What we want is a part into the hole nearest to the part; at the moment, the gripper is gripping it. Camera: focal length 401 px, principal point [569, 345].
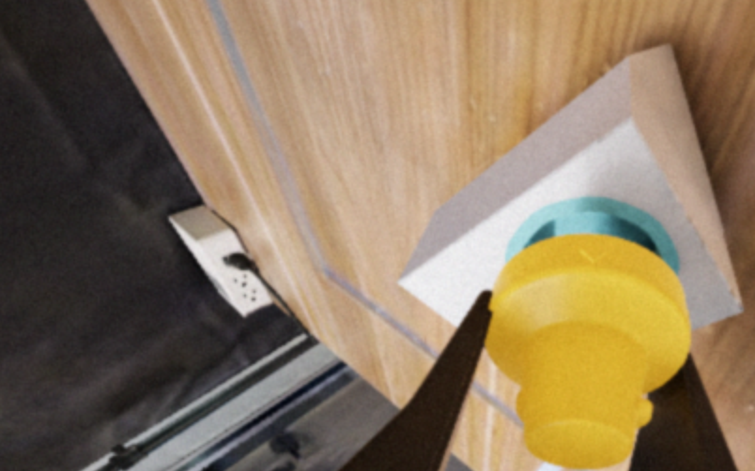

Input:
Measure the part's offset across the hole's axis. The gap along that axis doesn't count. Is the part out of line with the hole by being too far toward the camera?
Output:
Yes
